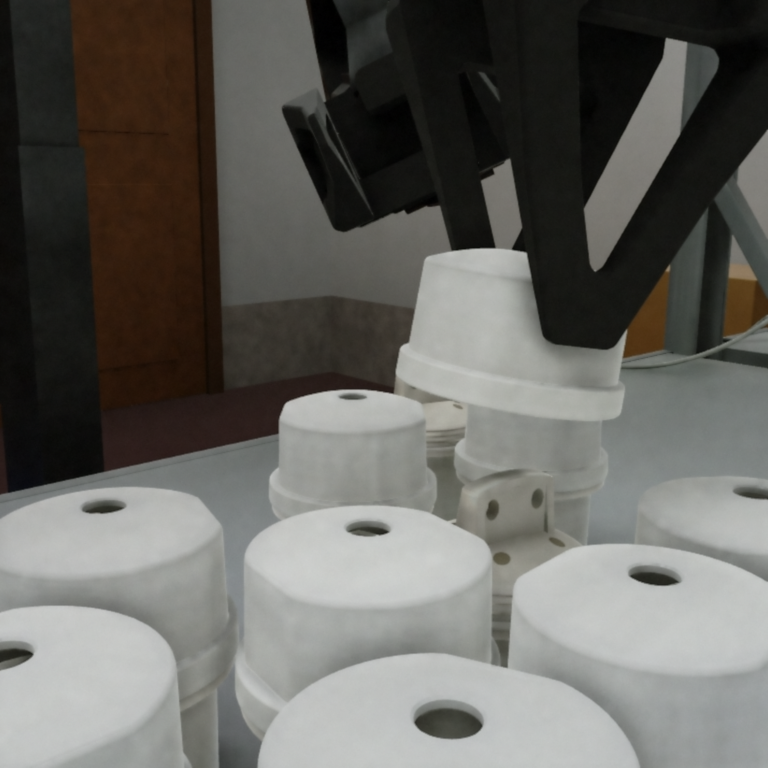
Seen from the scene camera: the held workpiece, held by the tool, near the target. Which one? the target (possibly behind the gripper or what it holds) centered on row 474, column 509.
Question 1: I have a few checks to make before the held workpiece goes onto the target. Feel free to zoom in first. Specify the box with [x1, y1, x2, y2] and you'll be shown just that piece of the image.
[330, 210, 650, 530]
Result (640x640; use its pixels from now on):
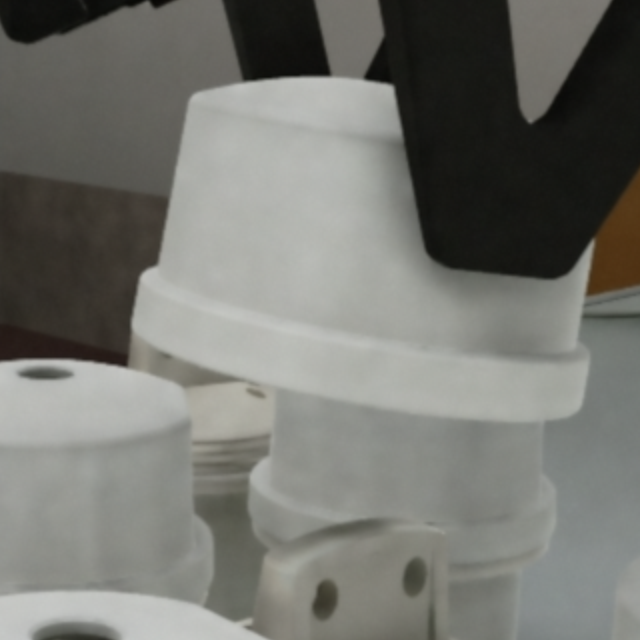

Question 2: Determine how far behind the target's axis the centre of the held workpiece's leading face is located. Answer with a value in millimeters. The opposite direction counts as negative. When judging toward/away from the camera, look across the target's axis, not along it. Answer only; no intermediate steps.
-2.7

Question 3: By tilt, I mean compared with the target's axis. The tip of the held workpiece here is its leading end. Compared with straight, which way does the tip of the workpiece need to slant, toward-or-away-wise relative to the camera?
Away from the camera

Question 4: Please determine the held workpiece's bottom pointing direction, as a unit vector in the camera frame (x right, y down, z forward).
[-0.15, 0.97, 0.18]

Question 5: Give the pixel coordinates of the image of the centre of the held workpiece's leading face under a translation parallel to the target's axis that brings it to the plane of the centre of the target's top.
(346, 535)

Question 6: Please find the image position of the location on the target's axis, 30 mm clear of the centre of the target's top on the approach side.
(368, 274)

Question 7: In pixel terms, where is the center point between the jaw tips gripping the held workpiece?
(405, 240)

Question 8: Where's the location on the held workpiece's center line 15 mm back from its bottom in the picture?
(376, 232)

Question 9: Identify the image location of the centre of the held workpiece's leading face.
(353, 363)

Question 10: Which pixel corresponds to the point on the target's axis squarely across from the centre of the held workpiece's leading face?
(365, 358)

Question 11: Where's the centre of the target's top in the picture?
(358, 528)
